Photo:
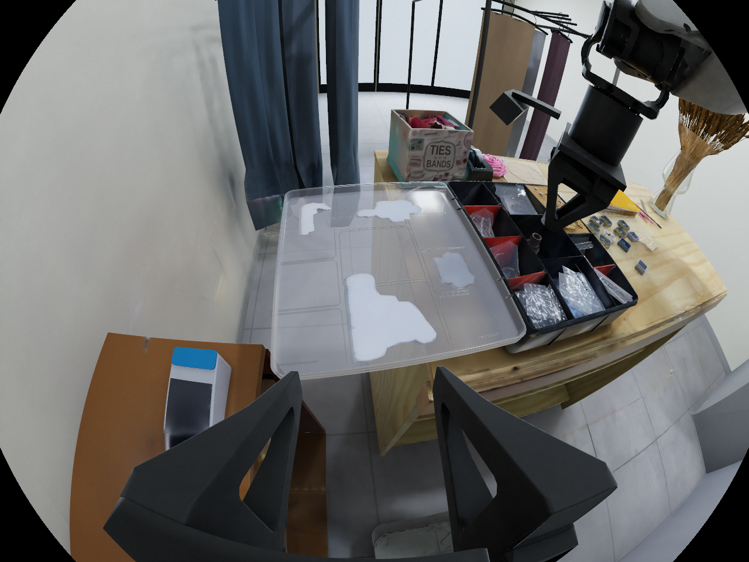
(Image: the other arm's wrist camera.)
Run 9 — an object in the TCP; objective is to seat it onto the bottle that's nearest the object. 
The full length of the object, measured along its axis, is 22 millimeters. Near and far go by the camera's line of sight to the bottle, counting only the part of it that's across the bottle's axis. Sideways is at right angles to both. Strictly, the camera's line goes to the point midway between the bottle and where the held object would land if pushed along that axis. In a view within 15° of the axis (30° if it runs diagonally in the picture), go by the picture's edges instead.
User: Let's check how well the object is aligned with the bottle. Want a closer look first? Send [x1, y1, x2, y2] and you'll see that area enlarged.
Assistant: [490, 190, 590, 290]
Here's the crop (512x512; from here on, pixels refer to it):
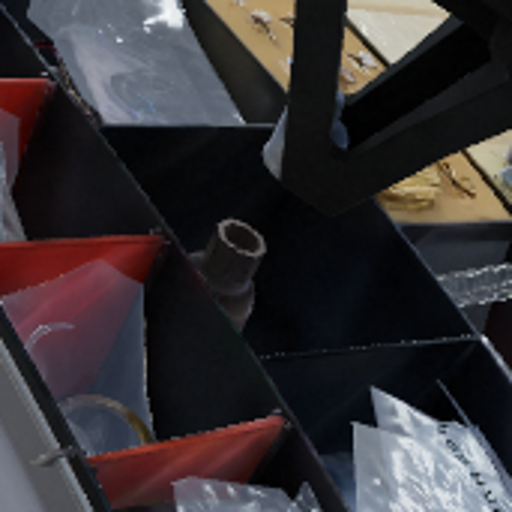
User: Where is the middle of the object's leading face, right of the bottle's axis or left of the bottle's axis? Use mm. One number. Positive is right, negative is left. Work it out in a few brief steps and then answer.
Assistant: Bottom at (296, 168), bottle at (241, 237)
Gap along the axis ≈ 22.0 mm
Pushed straight on, it lands at (257, 242)
Its miss has a component of 16.6 px right
Scale that way ≈ 4.32 px/mm
Offset = 16.6 / 4.32 = 3.8 mm
Answer: 3.8
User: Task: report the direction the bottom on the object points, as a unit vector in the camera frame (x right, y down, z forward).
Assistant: [0.02, 0.60, 0.80]
